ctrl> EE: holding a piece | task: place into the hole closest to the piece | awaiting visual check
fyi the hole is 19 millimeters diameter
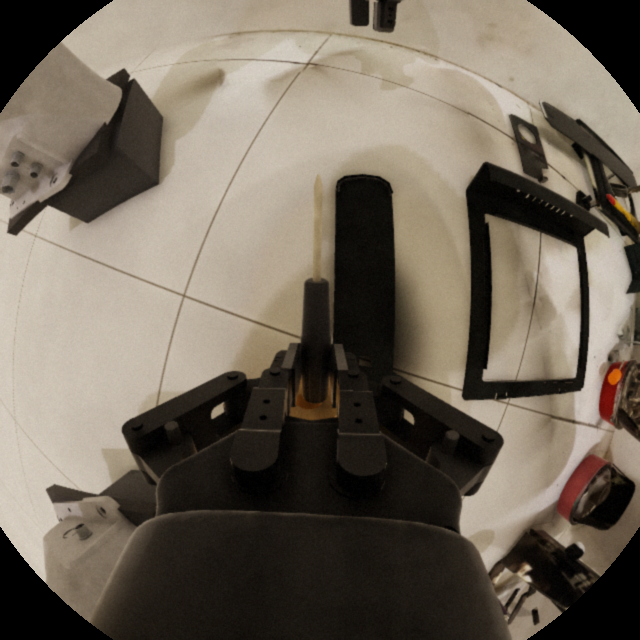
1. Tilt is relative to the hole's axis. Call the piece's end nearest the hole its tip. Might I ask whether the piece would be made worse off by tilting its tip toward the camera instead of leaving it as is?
No
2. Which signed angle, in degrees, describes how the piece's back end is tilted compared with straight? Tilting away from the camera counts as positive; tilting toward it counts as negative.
-7.4°
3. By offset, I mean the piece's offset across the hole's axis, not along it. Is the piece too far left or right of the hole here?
right
